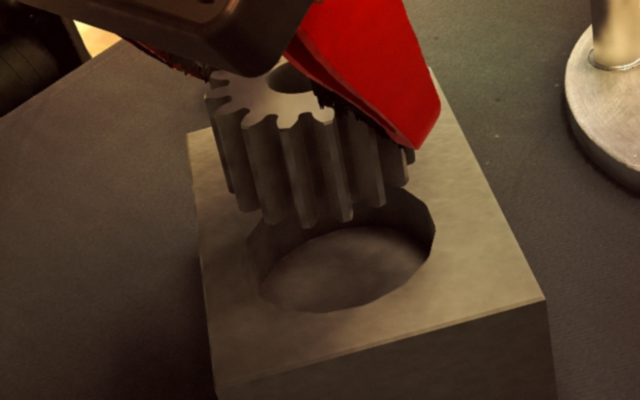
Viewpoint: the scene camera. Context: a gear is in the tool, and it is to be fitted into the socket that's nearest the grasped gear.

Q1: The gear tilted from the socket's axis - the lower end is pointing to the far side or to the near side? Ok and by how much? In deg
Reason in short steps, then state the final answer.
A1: If it were straight, the gear would be seen about 54° from end-on
It's seen about 55° from end-on
Its top leans 55 - 54 = 1° to the far side, so its lower end points to the near side
Answer: 1° to the near side
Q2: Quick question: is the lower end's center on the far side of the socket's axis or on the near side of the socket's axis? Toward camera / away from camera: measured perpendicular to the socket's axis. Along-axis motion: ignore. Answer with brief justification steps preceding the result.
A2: Lower end at (321, 170), socket at (336, 242)
Gap along the axis ≈ 19.1 mm
Pushed straight in, it lands at (338, 233)
Its miss has a component of 7.7 px to the far side
Scale that way ≈ 2.7 px/mm
Offset = 7.7 / 2.7 = 2.9 mm
Answer: far side
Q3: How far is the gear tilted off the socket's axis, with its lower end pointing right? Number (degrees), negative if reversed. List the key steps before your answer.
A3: Lower end at (321, 170)
20 mm back along its center line: (306, 94)
If it were straight, that would be at (301, 96)
The difference has a component of 4.8 px right
At about 4.67 px/mm, that's 4.8 / 4.67 = 1.0 mm
Its top leans asin(1.0 / 20) = 3° that way, so its lower end points left
Answer: -3
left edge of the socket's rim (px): (240, 268)
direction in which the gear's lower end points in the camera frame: [0.16, 0.79, 0.59]
